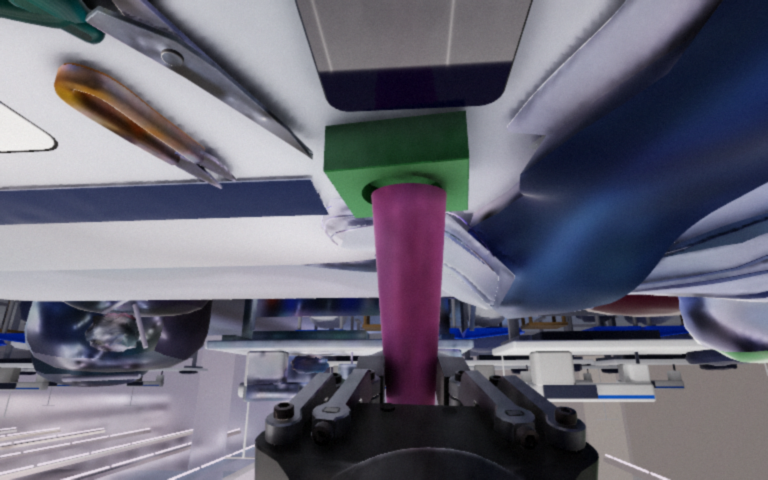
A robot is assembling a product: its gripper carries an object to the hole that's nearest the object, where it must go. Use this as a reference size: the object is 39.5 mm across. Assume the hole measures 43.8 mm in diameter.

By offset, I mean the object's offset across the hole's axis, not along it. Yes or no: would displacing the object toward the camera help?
No

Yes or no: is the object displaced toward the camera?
Yes

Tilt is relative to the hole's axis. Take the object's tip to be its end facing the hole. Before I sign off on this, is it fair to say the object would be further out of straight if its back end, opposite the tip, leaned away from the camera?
Yes

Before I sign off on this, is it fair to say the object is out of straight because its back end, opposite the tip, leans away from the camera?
Yes

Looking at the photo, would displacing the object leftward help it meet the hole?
Yes

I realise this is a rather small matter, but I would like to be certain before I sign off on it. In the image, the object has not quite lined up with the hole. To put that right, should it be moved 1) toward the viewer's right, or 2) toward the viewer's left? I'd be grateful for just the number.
2

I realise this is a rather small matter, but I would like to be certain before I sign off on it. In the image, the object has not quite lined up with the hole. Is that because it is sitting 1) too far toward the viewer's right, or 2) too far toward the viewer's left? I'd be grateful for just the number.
1
